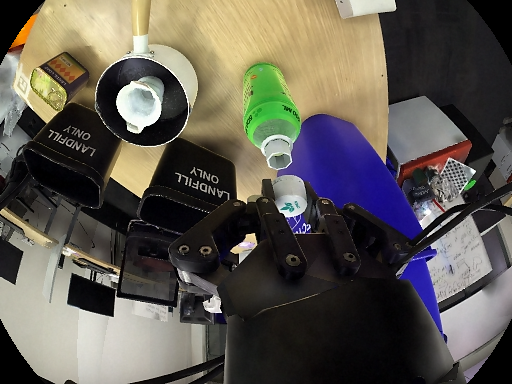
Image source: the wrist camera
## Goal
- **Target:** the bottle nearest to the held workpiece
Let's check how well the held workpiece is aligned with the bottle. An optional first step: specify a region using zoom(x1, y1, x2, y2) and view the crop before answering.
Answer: zoom(230, 140, 330, 240)
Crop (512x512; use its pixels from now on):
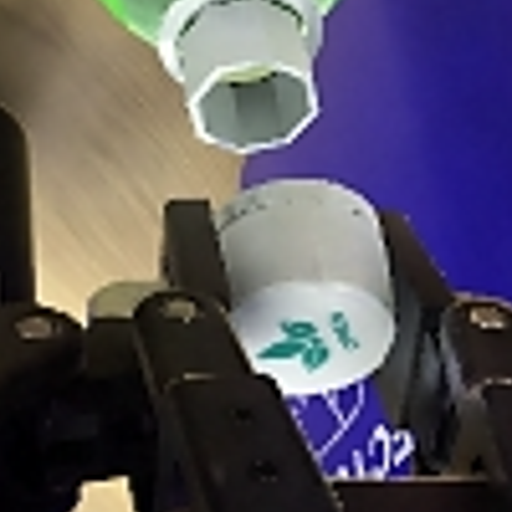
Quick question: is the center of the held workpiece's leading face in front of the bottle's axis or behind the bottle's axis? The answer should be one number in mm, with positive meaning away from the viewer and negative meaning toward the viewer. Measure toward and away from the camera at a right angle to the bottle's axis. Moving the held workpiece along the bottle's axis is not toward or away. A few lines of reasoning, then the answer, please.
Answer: Leading end at (290, 241), bottle at (254, 108)
Gap along the axis ≈ 29.5 mm
Pushed straight on, it lands at (266, 112)
Its miss has a component of 6.5 px away from the viewer
Scale that way ≈ 3.82 px/mm
Offset = 6.5 / 3.82 = 1.7 mm
Answer: 1.7
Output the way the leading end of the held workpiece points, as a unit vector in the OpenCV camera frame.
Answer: [0.00, -0.76, 0.65]
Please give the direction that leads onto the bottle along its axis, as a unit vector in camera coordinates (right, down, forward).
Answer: [-0.05, -0.81, 0.59]
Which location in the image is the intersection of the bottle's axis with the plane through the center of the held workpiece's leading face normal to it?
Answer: (276, 237)
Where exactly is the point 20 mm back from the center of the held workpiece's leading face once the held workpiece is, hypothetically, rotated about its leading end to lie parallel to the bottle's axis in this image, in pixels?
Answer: (307, 346)
